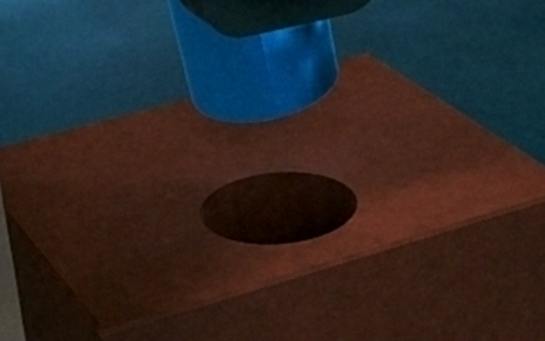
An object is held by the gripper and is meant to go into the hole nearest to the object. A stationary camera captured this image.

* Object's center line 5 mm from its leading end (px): (257, 48)
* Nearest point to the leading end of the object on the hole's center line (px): (270, 105)

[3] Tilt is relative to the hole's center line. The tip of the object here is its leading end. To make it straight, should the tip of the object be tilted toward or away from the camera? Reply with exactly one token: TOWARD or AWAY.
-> TOWARD

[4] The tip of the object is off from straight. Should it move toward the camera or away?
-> toward
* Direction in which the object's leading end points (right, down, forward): [0.18, 0.82, 0.54]
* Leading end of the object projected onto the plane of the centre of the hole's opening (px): (273, 185)

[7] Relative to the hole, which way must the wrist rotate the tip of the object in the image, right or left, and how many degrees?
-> Left, 6.8 degrees
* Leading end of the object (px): (265, 86)
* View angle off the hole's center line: 62.9°

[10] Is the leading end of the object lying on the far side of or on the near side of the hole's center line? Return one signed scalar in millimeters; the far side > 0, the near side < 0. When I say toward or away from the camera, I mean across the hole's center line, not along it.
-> +5.7

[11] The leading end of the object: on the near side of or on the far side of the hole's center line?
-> Far side
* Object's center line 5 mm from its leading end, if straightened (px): (262, 46)
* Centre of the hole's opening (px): (278, 206)
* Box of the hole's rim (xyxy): [200, 171, 356, 244]
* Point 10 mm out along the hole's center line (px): (272, 128)
